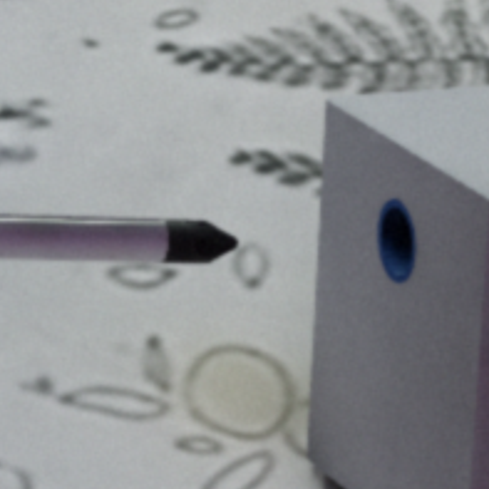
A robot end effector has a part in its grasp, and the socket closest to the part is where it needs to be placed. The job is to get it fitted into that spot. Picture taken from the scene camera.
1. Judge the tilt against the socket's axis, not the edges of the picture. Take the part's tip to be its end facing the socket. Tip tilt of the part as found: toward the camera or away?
As found, the tip is tilted 4.6° away from the camera.
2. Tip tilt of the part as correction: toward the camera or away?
As correction, the tip should be tilted 4.6° toward the camera.
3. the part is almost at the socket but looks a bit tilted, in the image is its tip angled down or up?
its tip is angled down.
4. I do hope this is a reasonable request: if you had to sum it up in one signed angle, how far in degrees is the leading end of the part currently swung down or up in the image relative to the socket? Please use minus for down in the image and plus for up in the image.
-5.6°
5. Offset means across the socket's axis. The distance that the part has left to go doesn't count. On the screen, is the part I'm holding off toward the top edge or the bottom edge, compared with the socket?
top
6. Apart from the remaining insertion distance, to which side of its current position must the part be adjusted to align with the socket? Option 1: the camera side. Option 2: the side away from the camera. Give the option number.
2
